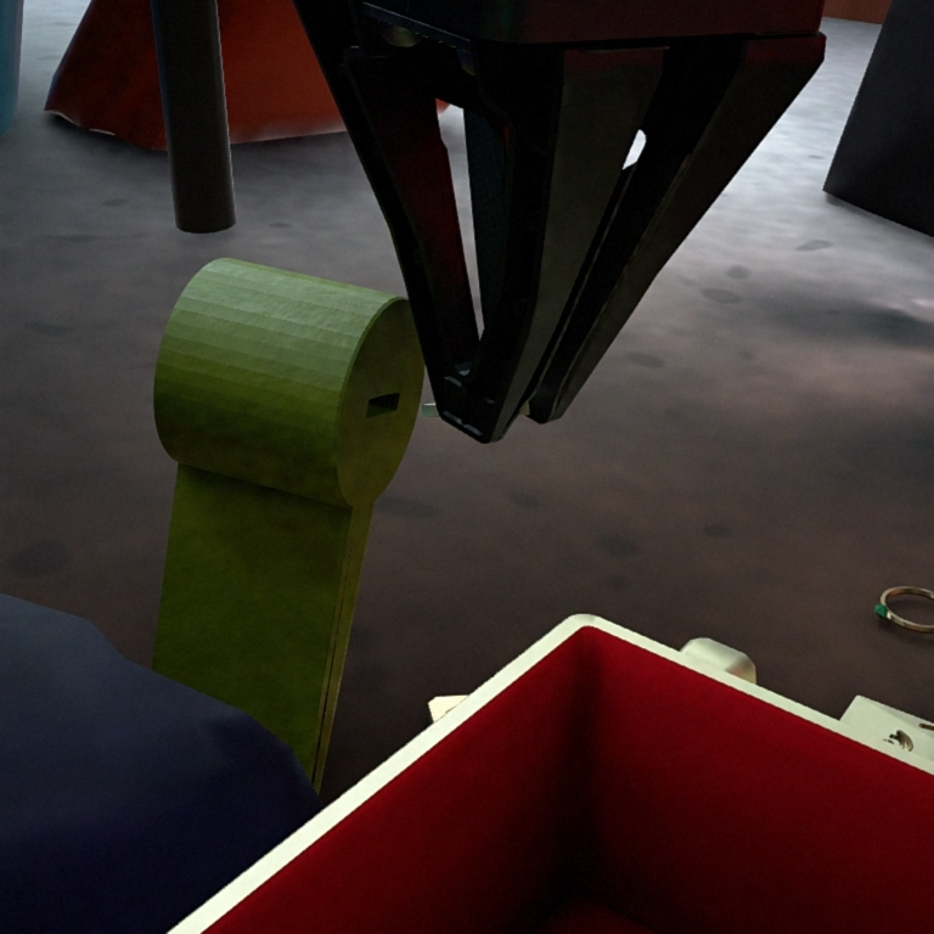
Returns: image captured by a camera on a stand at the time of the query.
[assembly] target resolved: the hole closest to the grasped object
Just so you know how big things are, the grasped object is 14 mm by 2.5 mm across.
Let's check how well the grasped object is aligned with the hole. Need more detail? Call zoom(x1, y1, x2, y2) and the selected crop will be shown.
zoom(320, 310, 570, 560)
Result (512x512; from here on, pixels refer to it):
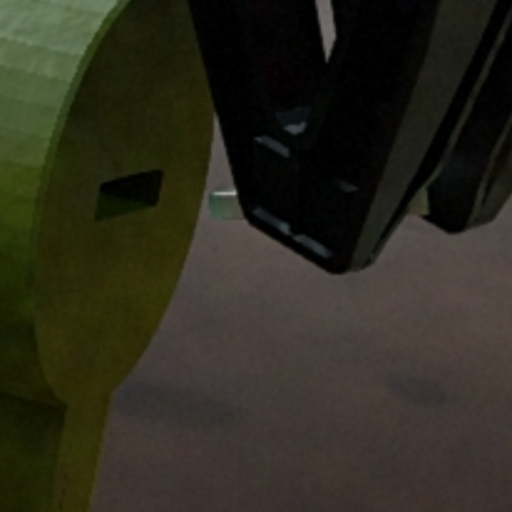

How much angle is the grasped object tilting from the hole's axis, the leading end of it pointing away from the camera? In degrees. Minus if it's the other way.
-2

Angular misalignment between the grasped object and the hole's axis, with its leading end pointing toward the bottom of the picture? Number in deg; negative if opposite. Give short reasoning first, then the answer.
Leading end at (212, 203)
20 mm back along its center line: (432, 198)
If it were straight, that would be at (423, 255)
The difference has a component of 57.2 px toward the top of the picture
At about 11.52 px/mm, that's 57.2 / 11.52 = 5.0 mm
Its tail end leans asin(5.0 / 20) = 14° that way, so its leading end points toward the bottom of the picture
Answer: 14

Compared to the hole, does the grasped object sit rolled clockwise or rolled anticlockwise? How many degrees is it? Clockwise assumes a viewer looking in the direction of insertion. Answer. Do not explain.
Anticlockwise, 6°

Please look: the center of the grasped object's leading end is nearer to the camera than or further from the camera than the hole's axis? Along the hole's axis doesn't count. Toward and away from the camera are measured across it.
Further
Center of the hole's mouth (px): (129, 194)
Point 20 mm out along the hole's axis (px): (338, 245)
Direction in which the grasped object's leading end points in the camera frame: [-0.97, 0.01, 0.25]
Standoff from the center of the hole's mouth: 7.2 mm
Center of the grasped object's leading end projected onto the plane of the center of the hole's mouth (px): (139, 185)
